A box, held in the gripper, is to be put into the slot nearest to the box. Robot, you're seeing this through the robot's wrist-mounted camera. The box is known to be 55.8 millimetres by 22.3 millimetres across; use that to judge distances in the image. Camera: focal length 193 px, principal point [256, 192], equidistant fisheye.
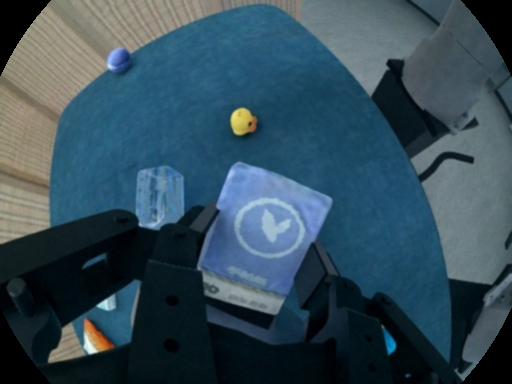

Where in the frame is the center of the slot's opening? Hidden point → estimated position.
[230, 304]
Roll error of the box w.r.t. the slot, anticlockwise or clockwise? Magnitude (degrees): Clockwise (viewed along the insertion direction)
anticlockwise, 14°
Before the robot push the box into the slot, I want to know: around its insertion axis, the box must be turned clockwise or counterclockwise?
Clockwise
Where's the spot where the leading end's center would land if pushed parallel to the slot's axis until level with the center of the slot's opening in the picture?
[230, 304]
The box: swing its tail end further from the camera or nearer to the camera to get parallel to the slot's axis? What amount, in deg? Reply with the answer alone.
further, 16°
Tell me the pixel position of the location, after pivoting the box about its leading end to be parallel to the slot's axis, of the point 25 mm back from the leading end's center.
[249, 259]
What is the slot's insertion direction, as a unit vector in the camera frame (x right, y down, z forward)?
[-0.37, 0.91, -0.17]
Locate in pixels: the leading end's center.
[234, 295]
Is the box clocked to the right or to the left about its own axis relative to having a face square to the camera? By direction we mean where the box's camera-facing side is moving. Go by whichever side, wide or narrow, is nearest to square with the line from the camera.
right
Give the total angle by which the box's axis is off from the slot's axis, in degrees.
16°
